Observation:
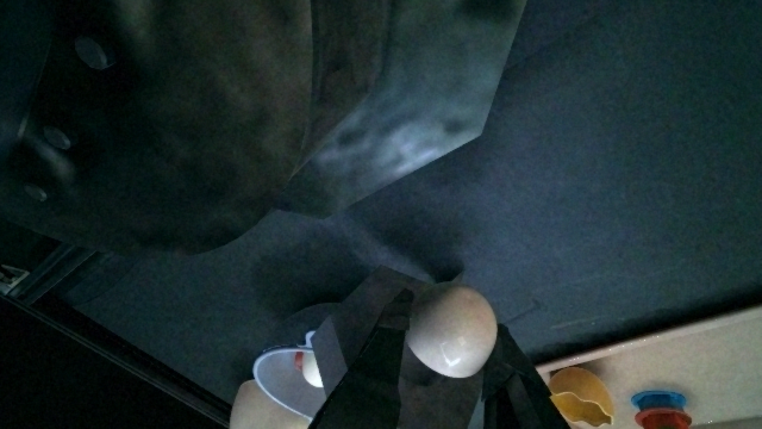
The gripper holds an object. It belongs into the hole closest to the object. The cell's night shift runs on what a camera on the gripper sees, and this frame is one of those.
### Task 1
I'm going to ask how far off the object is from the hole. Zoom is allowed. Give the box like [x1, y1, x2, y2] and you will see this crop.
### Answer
[340, 229, 540, 429]
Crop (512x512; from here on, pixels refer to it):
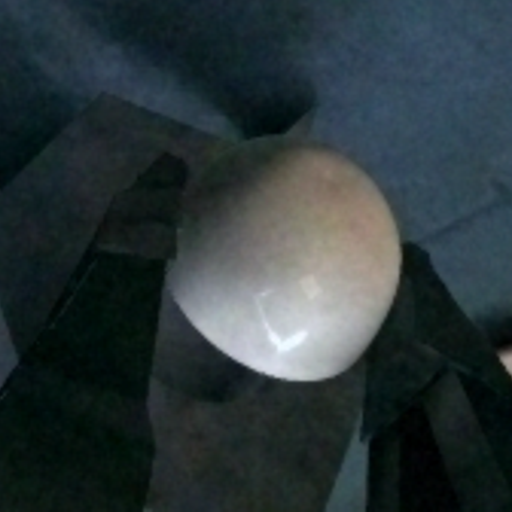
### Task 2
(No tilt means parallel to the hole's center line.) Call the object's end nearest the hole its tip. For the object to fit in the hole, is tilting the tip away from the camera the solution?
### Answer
No
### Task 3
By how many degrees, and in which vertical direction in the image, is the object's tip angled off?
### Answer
13° down
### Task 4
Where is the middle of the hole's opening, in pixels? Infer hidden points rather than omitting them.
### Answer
(193, 292)
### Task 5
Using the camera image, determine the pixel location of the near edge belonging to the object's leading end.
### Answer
(192, 332)
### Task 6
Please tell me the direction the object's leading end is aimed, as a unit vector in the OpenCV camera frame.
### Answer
[-0.28, 0.76, 0.59]
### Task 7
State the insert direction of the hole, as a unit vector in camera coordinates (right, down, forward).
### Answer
[-0.46, 0.62, 0.63]
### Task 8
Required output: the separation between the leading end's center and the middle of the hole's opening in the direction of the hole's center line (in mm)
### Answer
19 mm
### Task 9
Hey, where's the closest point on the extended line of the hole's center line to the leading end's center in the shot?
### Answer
(250, 249)
